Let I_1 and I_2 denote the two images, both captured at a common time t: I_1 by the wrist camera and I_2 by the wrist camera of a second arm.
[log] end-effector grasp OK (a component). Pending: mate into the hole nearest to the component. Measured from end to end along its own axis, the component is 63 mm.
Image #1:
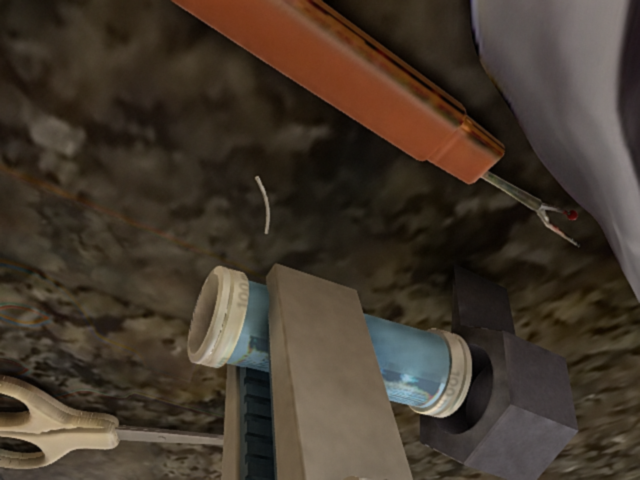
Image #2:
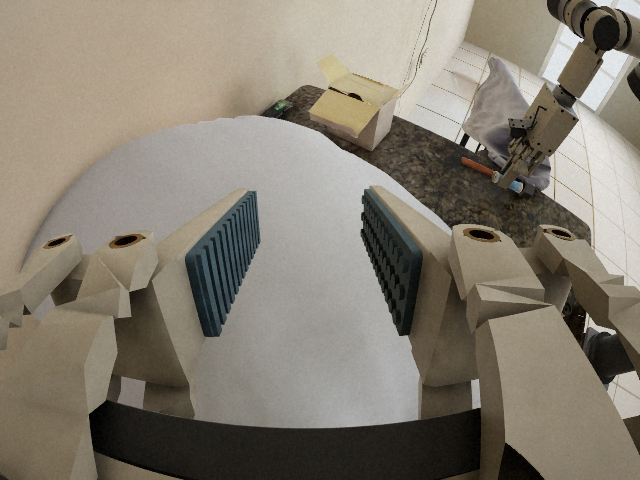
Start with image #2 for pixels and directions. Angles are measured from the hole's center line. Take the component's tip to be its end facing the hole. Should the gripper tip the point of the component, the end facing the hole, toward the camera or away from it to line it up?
Toward the camera

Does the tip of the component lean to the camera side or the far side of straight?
It leans to the far side, by 6°.

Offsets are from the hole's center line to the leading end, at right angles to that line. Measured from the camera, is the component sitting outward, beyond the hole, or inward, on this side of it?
Outward

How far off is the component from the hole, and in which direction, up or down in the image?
3.3 mm down

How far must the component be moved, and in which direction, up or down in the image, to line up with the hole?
3.3 mm up
